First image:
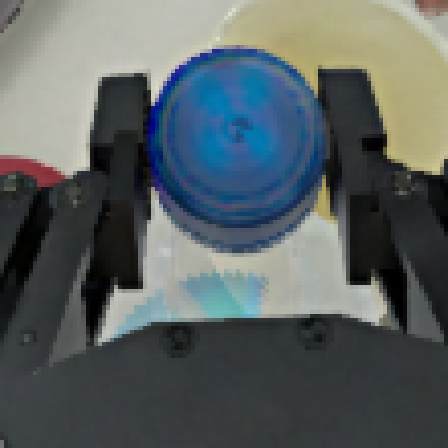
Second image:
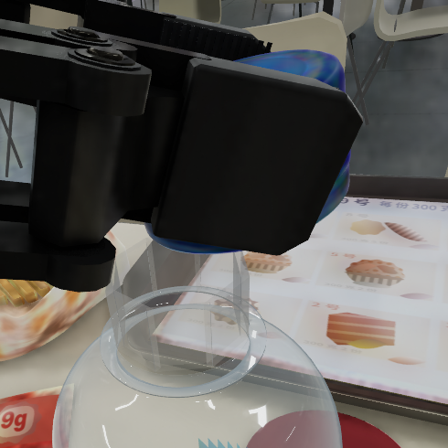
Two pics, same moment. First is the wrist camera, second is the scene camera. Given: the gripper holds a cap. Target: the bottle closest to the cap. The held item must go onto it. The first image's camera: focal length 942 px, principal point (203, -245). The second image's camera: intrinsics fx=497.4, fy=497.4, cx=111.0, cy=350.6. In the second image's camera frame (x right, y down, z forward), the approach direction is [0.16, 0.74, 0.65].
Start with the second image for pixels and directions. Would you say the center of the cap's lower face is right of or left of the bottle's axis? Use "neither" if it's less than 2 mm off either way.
right
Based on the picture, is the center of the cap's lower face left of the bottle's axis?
no
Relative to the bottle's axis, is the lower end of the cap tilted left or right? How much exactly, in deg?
8.7° right
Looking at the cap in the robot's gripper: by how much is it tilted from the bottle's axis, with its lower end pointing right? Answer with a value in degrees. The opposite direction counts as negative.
8.7
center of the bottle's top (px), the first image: (235, 252)
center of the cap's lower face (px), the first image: (236, 161)
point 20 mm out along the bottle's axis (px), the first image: (239, 201)
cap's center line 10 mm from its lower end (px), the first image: (236, 142)
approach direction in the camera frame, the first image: [-0.01, 0.77, 0.64]
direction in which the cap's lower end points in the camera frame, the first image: [0.02, 0.67, 0.75]
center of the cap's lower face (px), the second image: (240, 201)
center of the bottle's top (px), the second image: (174, 268)
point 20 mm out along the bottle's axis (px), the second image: (164, 155)
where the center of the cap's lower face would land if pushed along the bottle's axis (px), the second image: (240, 259)
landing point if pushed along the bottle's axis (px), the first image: (234, 190)
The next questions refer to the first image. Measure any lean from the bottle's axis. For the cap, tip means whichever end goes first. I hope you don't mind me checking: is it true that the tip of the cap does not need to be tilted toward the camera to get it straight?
No
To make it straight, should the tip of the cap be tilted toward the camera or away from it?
The tip should be tilted 8.7° toward the camera.
